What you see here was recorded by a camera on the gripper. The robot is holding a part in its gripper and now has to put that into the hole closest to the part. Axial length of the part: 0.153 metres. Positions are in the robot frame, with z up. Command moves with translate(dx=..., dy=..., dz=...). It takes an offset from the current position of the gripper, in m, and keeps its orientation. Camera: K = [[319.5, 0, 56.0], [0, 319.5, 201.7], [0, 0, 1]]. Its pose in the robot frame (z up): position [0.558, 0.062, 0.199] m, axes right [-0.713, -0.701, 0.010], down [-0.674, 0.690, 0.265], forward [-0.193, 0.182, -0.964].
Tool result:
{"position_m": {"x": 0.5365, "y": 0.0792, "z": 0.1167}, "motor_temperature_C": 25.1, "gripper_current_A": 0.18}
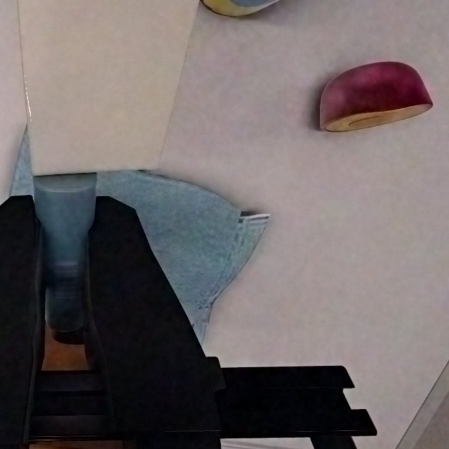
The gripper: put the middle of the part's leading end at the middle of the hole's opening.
translate(dx=-0.0049, dy=0.0007, dz=-0.0057)
